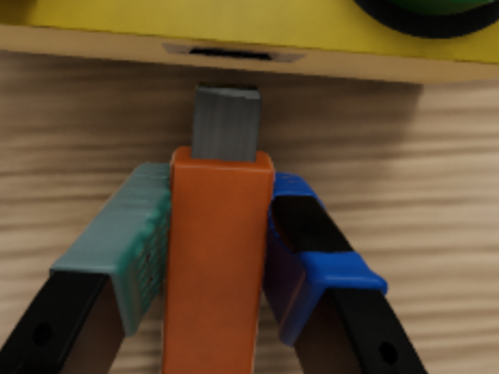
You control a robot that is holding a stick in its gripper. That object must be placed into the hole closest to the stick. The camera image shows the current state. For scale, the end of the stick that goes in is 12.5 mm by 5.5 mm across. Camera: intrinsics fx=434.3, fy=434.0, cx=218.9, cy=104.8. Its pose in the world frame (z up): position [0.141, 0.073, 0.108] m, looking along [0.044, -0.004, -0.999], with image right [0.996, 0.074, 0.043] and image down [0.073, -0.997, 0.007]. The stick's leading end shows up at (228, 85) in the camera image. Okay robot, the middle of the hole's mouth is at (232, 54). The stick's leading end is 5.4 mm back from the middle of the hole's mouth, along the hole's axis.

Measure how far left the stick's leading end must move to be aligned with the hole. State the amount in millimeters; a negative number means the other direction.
-0.2

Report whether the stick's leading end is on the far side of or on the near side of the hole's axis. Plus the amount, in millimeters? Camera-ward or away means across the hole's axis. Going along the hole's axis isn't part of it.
Hard to tell from this view: somewhere between 2.0 mm to the far side and 16.0 mm to the far side. A closer look or another angle would help.

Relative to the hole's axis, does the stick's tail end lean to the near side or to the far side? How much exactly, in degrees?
14° to the far side

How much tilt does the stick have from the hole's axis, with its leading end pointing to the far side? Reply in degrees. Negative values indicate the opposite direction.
-14

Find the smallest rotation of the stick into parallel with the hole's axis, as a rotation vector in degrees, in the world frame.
[-14, 0, -1]

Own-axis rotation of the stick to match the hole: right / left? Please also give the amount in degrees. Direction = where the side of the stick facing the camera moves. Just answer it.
1° right

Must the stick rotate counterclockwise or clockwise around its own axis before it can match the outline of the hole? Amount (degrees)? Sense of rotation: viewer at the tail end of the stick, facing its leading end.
1° clockwise

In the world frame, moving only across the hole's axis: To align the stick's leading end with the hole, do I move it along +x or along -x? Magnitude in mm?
0.1 mm -x

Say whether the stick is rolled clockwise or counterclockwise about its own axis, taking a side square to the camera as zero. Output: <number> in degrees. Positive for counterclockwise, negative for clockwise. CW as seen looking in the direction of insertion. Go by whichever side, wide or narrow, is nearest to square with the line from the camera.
-2

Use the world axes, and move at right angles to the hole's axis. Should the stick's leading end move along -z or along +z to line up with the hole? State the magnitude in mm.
Can't tell exactly from this view: somewhere between 0.0 mm and 12.0 mm +z. I'd look again from closer, or from another side.

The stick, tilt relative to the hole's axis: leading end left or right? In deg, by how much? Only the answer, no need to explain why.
0°
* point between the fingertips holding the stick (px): (218, 177)
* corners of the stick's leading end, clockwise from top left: (196, 80), (260, 84), (263, 90), (194, 86)
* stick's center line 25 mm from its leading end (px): (219, 205)
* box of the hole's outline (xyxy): [190, 48, 276, 59]
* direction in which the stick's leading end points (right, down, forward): [0.07, -0.96, -0.25]
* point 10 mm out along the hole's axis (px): (227, 110)
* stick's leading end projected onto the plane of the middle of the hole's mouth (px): (230, 56)
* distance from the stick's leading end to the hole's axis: 4.5 mm
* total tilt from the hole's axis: 14°
